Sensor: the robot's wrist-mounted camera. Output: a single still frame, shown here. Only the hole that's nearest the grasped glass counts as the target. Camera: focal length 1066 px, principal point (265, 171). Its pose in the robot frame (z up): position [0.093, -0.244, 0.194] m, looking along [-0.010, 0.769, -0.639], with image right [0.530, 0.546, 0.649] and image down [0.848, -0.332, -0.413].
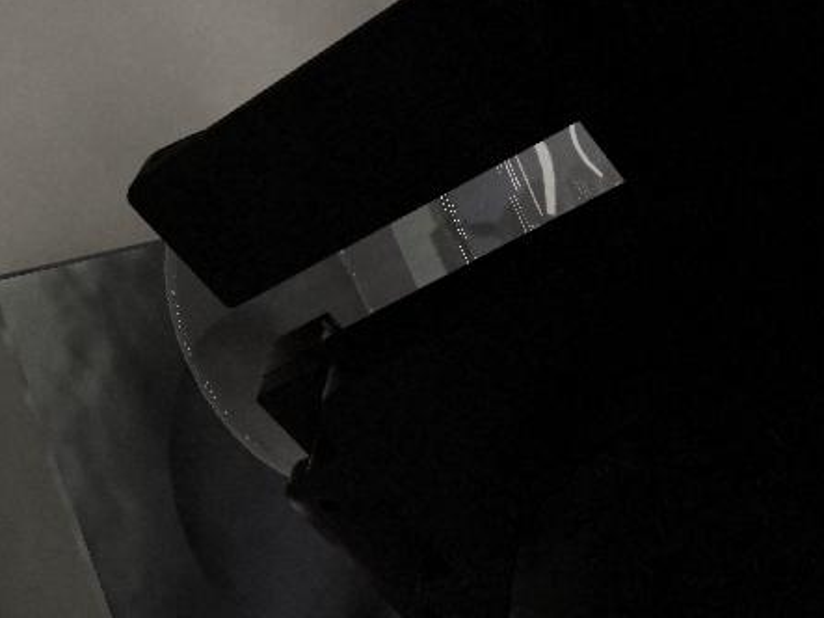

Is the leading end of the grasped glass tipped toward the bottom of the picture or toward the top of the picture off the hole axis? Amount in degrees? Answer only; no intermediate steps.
1° down
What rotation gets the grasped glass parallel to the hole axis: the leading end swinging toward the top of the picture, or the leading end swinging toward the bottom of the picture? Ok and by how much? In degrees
1° up
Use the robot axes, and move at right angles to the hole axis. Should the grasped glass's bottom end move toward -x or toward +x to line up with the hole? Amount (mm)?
28.0 mm +x
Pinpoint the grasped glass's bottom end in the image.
(285, 322)
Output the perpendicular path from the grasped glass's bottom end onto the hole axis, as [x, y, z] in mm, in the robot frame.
[28.0, -10.9, 0.0]
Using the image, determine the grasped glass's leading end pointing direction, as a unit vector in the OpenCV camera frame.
[-0.72, 0.45, 0.53]
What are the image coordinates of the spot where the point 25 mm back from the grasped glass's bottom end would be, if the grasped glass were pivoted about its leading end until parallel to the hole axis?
(371, 280)
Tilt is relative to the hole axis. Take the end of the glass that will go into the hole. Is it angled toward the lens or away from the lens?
Toward the lens
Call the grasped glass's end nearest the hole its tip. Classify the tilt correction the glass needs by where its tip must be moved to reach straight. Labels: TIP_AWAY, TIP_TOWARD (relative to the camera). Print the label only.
TIP_AWAY
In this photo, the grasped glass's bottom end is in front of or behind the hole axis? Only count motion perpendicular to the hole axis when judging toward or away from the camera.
behind
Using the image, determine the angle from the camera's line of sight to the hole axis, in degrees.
46
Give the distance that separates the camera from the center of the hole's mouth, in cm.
22.4 cm
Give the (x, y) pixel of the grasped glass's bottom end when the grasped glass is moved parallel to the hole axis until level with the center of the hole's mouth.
(270, 330)
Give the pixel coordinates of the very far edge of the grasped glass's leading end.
(367, 297)
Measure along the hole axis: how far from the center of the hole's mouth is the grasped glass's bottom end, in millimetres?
5.0 mm
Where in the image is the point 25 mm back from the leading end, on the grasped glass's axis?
(379, 274)
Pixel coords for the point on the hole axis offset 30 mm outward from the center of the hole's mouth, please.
(423, 433)
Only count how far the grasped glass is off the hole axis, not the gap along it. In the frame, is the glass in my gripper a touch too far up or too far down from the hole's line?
up
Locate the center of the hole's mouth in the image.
(313, 471)
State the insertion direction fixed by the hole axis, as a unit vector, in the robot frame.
[0.00, 0.00, -1.00]
